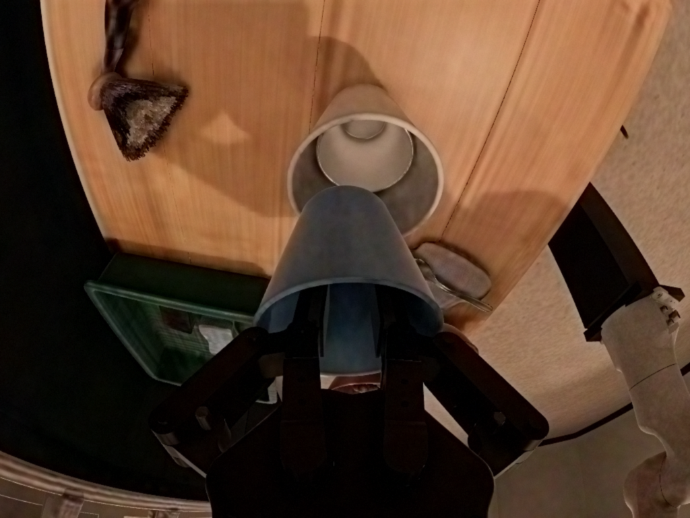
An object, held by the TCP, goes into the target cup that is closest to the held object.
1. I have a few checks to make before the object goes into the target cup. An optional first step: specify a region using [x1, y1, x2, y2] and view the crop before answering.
[130, 60, 510, 440]
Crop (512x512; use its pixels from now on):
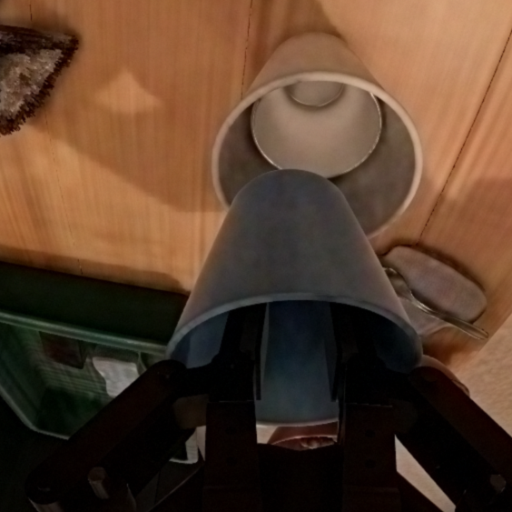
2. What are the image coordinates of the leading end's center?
(289, 214)
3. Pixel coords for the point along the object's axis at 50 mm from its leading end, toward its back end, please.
(291, 304)
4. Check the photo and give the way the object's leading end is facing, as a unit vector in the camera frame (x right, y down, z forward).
[-0.02, -0.73, 0.68]
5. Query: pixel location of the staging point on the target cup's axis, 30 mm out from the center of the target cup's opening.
(318, 222)
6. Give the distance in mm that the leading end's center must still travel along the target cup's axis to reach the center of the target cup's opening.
6.5 mm
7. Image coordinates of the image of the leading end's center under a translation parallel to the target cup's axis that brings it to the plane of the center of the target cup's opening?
(289, 205)
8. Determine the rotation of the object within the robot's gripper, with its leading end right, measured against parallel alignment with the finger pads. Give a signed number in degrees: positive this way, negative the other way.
-2
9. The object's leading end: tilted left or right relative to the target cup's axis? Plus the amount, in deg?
Left, 3°
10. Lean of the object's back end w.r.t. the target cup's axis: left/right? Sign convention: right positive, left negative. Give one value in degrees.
3
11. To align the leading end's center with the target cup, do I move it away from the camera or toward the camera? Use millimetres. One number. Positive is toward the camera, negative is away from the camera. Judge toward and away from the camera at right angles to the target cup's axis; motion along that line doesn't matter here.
16.6
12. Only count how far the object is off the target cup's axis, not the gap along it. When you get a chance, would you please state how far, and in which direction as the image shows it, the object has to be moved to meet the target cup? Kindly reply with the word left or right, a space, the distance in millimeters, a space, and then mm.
right 11.7 mm
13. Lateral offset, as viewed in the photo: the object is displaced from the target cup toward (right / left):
Left
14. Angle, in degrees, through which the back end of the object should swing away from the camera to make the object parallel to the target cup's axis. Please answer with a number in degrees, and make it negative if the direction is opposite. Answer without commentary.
0
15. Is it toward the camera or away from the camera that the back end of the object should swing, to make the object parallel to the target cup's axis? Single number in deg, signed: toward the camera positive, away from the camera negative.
0
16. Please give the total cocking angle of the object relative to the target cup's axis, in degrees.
3°
